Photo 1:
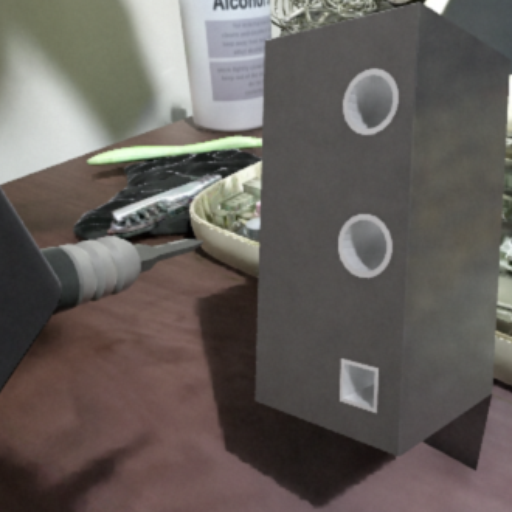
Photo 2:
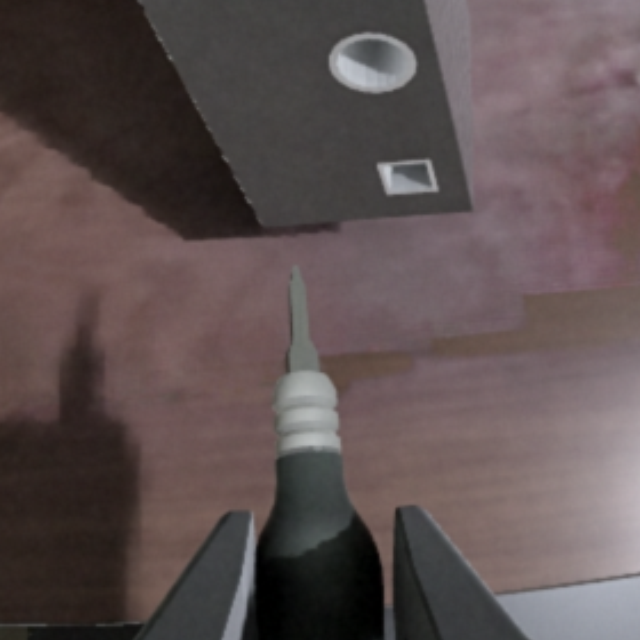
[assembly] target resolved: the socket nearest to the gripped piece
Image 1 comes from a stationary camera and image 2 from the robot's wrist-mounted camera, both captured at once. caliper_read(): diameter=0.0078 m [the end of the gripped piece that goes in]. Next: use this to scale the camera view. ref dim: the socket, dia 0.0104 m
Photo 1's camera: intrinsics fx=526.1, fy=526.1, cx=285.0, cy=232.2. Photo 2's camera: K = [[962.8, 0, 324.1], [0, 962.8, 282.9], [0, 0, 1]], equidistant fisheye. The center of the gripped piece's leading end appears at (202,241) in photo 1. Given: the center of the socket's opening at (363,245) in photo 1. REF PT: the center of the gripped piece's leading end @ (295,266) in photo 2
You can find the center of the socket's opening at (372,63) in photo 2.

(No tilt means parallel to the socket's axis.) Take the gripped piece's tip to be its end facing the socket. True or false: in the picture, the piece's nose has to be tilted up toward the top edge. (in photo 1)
False
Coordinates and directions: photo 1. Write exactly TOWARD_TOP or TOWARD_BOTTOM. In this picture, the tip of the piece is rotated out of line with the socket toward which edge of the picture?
TOWARD_TOP
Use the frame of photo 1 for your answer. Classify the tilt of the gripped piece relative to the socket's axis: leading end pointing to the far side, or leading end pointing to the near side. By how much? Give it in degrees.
far side, 6 deg
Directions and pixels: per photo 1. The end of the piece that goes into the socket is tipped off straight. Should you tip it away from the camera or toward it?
toward
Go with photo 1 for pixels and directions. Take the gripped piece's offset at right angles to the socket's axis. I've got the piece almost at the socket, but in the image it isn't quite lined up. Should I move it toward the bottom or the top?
bottom
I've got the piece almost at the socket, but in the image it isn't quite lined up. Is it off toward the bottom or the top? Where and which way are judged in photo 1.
top
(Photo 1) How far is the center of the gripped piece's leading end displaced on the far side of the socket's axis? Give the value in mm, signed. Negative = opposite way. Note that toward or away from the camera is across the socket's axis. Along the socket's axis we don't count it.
7.6
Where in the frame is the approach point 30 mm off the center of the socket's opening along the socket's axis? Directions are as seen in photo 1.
(258,254)
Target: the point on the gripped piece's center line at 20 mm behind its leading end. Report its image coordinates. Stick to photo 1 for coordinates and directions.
(95,269)
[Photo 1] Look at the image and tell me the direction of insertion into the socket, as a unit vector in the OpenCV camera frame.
[0.66, -0.03, 0.75]
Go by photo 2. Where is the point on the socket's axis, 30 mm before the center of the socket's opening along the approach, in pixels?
(361,235)
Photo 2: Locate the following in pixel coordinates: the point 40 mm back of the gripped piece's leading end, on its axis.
(317,586)
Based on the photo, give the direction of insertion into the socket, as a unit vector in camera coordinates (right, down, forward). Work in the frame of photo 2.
[0.08, -0.86, 0.50]
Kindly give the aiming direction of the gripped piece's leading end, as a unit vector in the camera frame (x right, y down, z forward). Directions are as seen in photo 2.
[-0.07, -0.91, 0.41]
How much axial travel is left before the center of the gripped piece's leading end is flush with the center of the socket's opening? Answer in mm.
35.0 mm
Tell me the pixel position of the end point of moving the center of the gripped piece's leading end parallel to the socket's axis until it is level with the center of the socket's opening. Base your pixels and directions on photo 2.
(317,62)
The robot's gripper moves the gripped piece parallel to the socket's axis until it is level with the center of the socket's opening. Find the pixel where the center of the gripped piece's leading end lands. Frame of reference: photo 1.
(332,235)
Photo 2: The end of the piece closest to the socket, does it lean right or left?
It leans left.
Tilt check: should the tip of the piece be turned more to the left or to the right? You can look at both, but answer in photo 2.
right
